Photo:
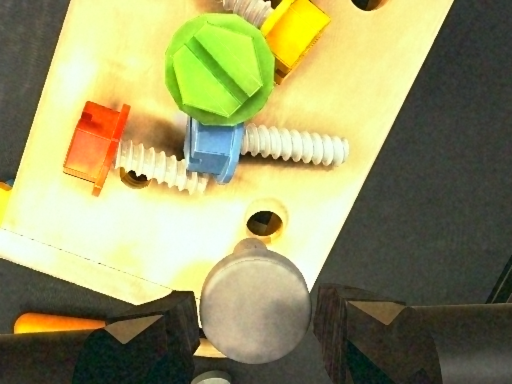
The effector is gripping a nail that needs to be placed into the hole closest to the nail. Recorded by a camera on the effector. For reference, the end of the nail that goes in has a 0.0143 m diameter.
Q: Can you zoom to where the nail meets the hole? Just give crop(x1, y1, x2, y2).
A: crop(170, 170, 370, 370)
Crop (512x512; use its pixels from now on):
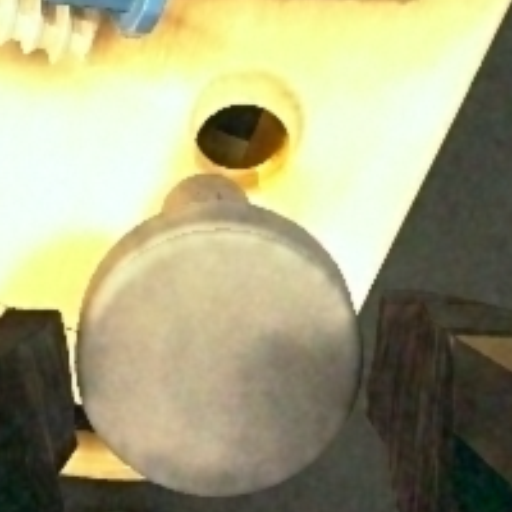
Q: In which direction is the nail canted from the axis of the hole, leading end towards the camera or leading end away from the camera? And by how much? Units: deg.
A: away, 6°
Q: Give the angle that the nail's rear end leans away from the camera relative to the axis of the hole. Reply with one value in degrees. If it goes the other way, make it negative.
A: -6
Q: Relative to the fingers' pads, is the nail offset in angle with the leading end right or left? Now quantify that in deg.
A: left, 1°
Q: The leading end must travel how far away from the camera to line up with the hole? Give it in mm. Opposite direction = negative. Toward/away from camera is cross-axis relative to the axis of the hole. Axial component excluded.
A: -6.3
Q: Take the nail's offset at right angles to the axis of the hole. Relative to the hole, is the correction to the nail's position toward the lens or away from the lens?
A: Toward the lens
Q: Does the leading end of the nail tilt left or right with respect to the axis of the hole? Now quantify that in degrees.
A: left, 1°
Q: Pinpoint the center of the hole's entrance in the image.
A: [242, 150]
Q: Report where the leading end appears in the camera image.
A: [206, 217]
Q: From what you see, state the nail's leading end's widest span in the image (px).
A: 93 px
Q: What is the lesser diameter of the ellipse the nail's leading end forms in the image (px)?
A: 89 px
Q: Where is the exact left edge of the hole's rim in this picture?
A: [193, 155]
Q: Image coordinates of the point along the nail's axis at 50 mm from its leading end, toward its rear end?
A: [218, 349]
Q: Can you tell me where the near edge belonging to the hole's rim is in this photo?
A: [238, 104]
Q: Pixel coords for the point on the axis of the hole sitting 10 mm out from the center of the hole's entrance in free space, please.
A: [246, 174]
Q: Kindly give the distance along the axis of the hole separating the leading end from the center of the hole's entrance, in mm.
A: 9.9 mm
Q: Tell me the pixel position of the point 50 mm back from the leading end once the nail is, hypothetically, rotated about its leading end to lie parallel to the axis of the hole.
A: [217, 390]
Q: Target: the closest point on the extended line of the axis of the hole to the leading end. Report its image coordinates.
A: [246, 173]
